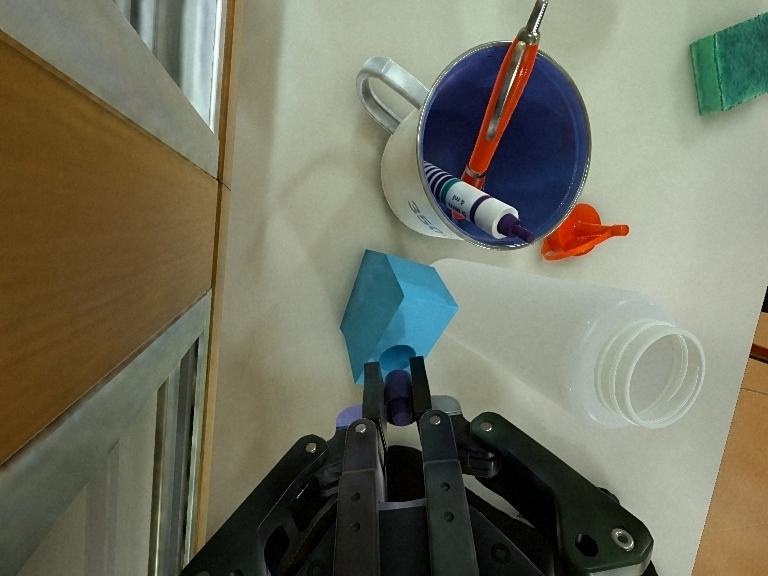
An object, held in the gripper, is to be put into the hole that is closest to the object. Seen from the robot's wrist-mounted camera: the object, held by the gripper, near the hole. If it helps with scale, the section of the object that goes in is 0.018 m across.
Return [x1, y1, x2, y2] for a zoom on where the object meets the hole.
[300, 300, 450, 450]
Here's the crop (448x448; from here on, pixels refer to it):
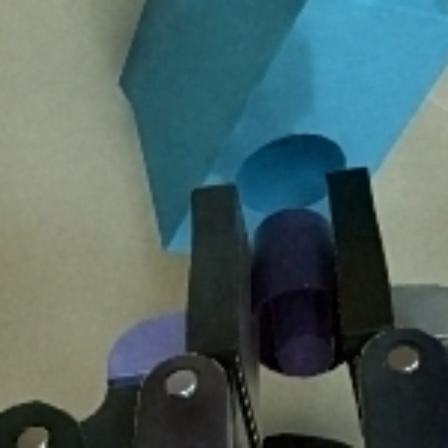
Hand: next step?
Tilt the object's rear end 8° to the right and 16° further from the camera, pivoting on its leading end. Shift the object 3.3 mm to the right and 1.8 mm nearer to the camera. Then push it straight in.
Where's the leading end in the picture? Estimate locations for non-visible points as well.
(294,242)
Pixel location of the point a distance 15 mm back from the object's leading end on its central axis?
(300,299)
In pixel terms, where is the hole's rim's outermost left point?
(236,194)
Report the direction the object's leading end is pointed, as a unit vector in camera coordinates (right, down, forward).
[-0.02, -0.40, 0.92]
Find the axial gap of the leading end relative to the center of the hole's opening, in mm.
13.2
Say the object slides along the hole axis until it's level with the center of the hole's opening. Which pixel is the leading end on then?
(276,186)
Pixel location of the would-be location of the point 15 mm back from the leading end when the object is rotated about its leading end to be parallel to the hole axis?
(318,312)
